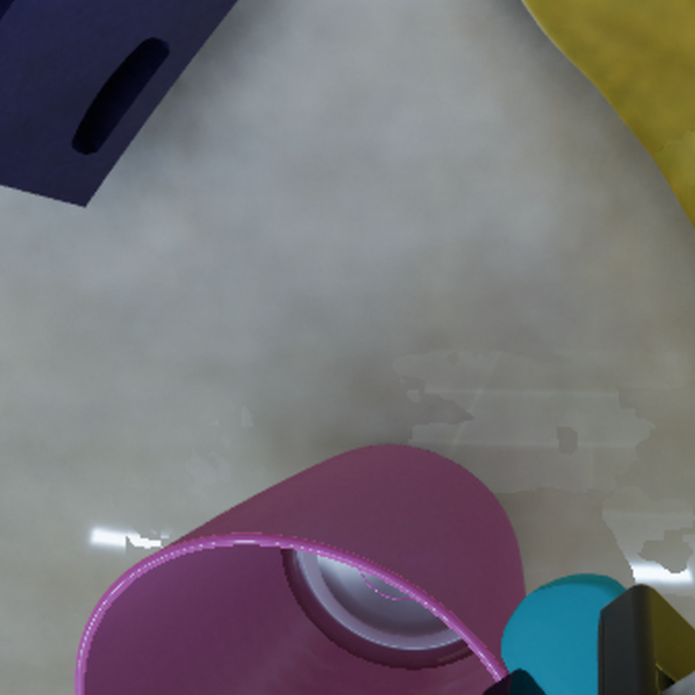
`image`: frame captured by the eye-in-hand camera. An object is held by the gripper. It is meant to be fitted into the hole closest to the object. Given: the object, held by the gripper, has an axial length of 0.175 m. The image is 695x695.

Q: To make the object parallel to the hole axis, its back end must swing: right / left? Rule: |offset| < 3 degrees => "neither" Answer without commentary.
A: Right
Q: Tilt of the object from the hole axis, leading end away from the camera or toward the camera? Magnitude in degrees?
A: 6 degrees toward
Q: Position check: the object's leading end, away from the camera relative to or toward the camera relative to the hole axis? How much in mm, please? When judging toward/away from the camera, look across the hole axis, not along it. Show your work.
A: Leading end at x=532, y=591, hole at x=117, y=95
Gap along the axis ≈ 114.9 mm
Pushed straight in, it lands at x=122, y=120
Its miss has a component of 22.0 px away from the camera
Scale that way ≈ 3.53 px/mm
Offset = 22.0 / 3.53 = 6.2 mm
Final answer: 6.2 mm away
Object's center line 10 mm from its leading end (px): x=574, y=645
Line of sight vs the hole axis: 47 degrees
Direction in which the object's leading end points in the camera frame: [-0.60, -0.75, 0.27]
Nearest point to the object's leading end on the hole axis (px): x=539, y=577
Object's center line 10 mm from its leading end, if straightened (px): x=580, y=640
